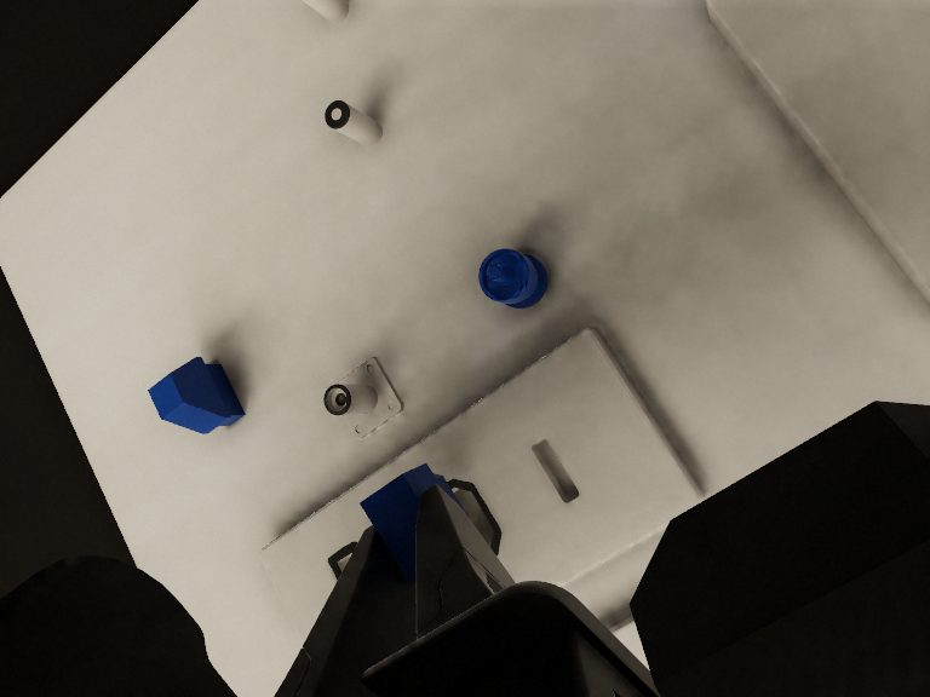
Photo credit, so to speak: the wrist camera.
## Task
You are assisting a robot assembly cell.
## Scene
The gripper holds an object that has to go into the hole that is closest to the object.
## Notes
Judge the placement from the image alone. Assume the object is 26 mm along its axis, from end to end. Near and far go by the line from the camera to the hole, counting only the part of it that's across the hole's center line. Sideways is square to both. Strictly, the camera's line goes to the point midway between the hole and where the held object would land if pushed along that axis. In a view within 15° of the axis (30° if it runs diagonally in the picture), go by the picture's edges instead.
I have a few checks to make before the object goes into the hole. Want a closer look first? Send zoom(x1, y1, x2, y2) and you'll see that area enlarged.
zoom(320, 360, 510, 550)
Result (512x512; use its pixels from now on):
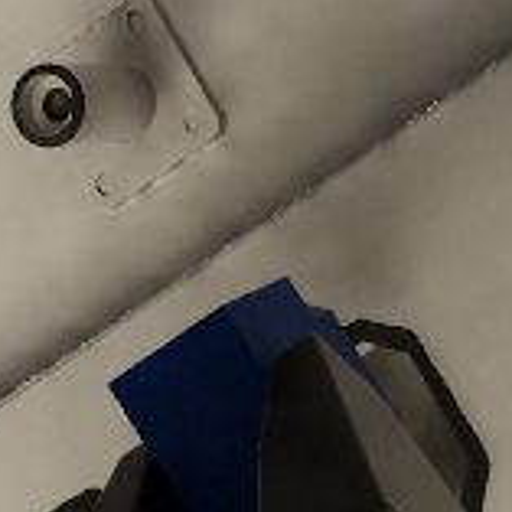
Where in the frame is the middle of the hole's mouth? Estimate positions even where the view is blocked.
[398, 431]
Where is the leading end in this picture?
[333, 390]
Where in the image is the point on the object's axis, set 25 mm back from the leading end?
[236, 452]
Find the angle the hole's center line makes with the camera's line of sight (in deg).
24°
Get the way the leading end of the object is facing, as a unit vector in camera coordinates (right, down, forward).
[0.29, -0.02, 0.96]
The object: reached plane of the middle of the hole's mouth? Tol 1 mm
No
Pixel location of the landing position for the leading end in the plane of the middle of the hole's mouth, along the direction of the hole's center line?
[383, 373]
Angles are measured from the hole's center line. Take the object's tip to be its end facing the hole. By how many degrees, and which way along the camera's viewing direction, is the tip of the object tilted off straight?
4° away from the camera
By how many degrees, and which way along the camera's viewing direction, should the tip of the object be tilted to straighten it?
4° toward the camera
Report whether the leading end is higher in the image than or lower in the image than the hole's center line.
Higher
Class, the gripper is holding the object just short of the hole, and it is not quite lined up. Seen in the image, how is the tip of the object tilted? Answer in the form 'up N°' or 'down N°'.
up 5°
